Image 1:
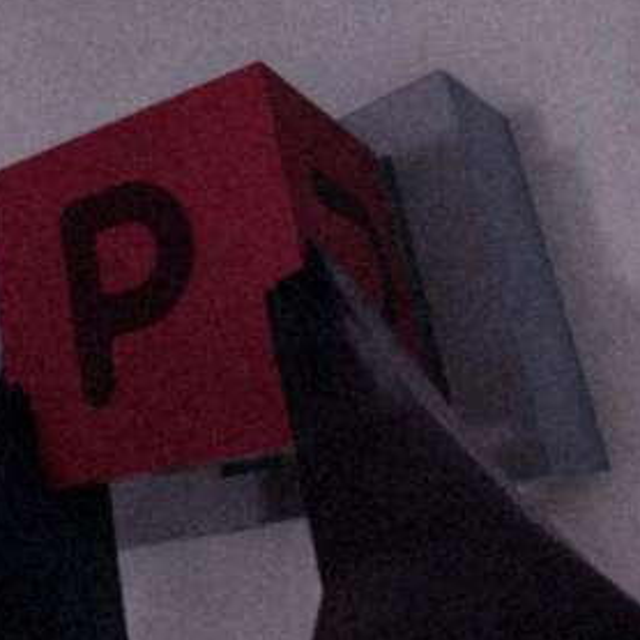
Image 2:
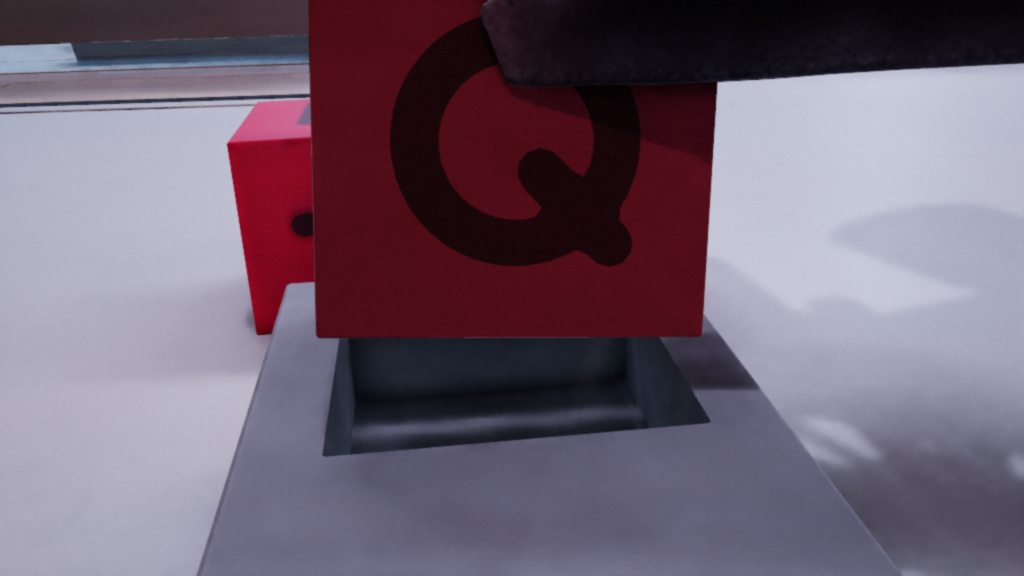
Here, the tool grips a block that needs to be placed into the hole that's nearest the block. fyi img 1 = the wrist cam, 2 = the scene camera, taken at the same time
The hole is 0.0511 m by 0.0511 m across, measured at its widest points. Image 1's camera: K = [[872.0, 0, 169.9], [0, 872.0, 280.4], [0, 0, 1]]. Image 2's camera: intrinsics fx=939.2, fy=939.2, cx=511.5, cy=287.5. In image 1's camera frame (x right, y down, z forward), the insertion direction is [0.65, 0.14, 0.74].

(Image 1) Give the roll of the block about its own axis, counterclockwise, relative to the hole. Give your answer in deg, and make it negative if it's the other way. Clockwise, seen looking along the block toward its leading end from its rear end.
-1
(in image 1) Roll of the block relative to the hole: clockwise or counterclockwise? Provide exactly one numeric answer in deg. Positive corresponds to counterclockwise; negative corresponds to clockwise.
-1
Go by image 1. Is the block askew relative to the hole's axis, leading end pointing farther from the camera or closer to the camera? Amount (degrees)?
Farther, 11°
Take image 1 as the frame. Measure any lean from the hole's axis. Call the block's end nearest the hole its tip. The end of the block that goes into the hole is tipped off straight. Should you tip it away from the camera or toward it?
toward
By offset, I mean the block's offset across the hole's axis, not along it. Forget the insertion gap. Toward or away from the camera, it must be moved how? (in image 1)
Away from the camera
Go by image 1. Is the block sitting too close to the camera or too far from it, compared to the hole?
Too close
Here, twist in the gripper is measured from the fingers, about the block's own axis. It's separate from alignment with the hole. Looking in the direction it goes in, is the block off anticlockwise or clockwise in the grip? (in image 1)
clockwise
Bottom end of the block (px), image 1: [277, 317]
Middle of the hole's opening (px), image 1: [301, 323]
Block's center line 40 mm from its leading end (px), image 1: [168, 295]
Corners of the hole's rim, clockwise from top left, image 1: [183, 244], [390, 153], [457, 428], [220, 478]
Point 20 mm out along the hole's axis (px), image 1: [240, 312]
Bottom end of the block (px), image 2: [498, 297]
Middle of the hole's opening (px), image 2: [501, 354]
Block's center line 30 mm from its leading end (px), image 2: [502, 96]
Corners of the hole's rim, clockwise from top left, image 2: [344, 304], [626, 283], [711, 422], [321, 457]
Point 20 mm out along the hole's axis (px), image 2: [495, 232]
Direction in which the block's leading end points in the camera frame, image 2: [-0.02, 0.98, 0.20]
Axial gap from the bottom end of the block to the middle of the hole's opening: 9.3 mm
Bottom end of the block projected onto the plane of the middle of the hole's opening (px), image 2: [501, 352]
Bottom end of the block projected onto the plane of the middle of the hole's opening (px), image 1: [304, 323]
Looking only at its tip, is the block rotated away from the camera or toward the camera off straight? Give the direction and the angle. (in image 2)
Toward the camera, 10°
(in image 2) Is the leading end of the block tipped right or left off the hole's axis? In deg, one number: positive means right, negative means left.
-3
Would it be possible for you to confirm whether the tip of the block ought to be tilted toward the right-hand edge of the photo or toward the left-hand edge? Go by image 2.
It ought to be tilted toward the right-hand edge.
